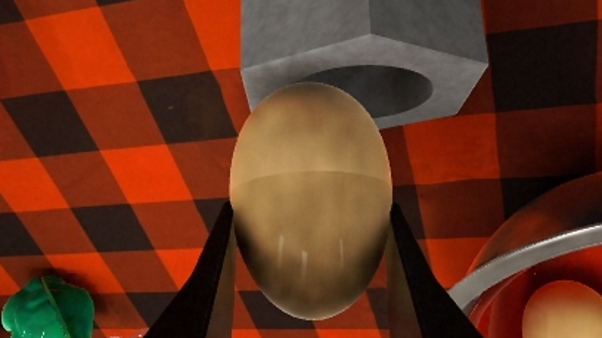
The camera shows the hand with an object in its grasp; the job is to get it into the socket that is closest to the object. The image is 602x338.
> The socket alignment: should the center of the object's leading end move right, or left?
right
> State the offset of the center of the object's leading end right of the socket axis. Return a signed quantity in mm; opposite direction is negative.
-16
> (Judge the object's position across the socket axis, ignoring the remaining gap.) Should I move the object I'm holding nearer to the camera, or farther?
I should move it farther.
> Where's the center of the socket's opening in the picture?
[358, 95]
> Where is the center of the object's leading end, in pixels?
[307, 86]
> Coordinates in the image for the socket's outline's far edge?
[357, 119]
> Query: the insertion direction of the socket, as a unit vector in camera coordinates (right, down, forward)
[-0.02, -0.93, 0.36]
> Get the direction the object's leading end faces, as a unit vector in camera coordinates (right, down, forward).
[-0.03, -0.94, 0.35]
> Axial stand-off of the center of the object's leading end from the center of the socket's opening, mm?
2 mm
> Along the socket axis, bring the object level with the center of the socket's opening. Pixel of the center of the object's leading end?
[307, 81]
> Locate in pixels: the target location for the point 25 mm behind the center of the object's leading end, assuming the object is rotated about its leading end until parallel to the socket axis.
[309, 168]
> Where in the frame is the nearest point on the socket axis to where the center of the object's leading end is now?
[359, 100]
